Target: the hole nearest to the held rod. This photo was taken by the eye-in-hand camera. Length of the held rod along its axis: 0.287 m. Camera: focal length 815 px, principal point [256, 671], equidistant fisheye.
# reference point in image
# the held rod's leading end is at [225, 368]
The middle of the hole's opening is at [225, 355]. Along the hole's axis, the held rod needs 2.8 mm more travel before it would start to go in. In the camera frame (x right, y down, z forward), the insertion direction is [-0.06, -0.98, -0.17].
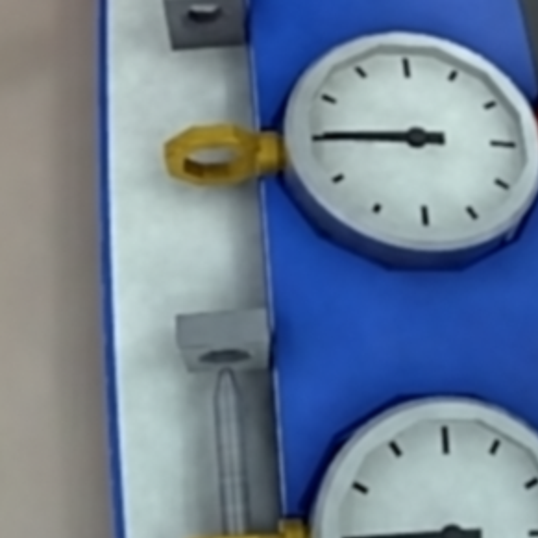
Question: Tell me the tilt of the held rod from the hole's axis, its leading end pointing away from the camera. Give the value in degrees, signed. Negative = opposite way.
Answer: 1
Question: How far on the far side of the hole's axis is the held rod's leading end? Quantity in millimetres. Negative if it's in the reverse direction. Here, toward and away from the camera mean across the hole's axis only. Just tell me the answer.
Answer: -3
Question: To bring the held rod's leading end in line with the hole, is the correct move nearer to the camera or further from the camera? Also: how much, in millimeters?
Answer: Further, 3 mm
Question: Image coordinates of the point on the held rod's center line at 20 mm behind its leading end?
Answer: [233, 485]
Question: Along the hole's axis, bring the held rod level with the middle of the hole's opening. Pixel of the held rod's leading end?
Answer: [224, 352]
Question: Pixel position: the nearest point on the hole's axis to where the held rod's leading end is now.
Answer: [226, 371]
